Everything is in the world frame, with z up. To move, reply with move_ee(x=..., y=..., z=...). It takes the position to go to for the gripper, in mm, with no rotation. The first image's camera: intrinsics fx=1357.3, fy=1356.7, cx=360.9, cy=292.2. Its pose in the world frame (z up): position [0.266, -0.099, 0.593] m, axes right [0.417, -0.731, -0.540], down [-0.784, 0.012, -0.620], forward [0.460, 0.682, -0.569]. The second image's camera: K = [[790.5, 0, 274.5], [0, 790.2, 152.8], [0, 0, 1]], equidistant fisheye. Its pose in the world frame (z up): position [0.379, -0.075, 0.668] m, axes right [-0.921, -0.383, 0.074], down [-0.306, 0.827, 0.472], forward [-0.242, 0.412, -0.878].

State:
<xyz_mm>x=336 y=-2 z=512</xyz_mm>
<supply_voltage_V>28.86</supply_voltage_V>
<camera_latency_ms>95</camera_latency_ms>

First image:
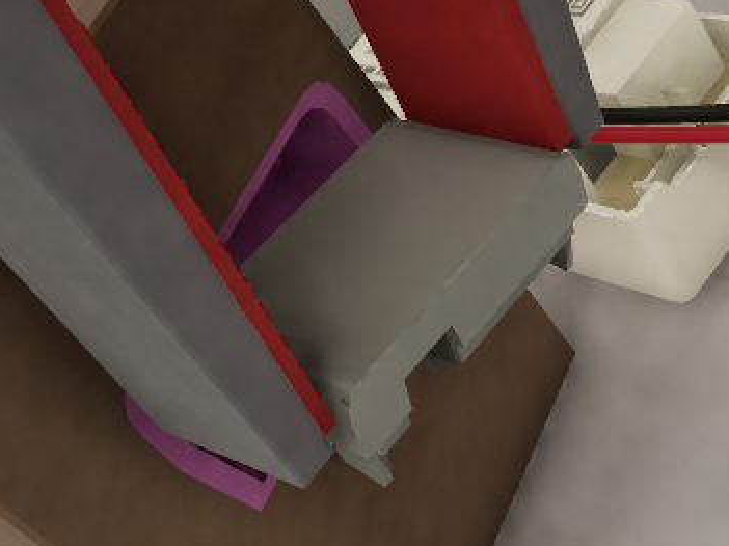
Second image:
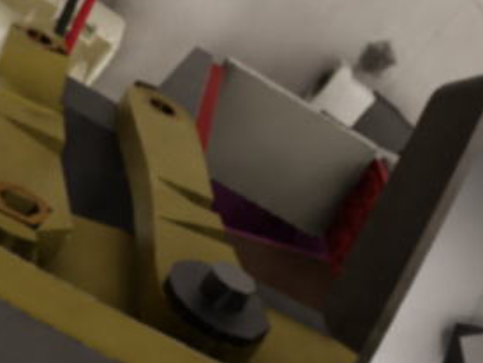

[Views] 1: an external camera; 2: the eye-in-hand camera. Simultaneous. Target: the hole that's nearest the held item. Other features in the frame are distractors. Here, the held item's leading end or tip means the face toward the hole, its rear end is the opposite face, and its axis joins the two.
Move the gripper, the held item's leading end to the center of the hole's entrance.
move_ee(x=335, y=5, z=509)

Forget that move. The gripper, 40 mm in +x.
move_ee(x=376, y=-2, z=512)

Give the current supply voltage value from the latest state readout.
28.86 V
